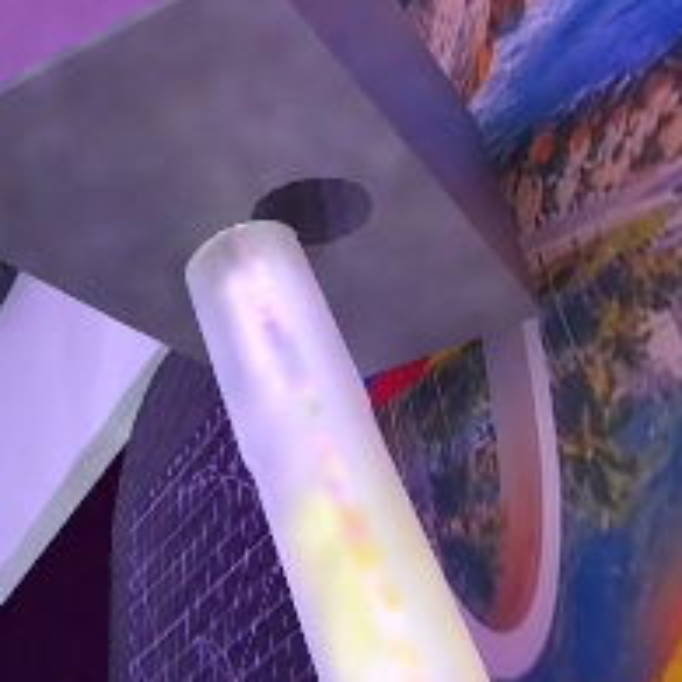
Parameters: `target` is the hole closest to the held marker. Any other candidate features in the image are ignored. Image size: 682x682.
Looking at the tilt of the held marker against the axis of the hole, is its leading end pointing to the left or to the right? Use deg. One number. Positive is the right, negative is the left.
-15

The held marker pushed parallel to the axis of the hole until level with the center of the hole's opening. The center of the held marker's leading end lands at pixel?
(238,235)

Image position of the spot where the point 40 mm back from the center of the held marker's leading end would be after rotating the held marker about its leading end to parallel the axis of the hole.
(266,674)

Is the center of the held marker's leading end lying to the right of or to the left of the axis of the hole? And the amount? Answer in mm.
Left, 9.2 mm

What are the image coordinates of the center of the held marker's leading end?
(239,250)

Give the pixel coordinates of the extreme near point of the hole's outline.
(311,177)

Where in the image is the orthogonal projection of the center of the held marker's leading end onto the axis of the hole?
(314,228)

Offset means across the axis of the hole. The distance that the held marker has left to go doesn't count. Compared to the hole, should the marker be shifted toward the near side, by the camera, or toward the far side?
Toward the near side, 2.8 mm.

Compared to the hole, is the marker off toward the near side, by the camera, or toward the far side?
Toward the far side, 2.8 mm.

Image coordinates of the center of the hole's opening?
(312,213)

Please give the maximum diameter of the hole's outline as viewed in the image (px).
123 px

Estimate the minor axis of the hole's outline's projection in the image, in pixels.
67 px

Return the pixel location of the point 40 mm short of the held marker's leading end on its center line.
(382,631)

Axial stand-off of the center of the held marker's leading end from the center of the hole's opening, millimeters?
2.1 mm
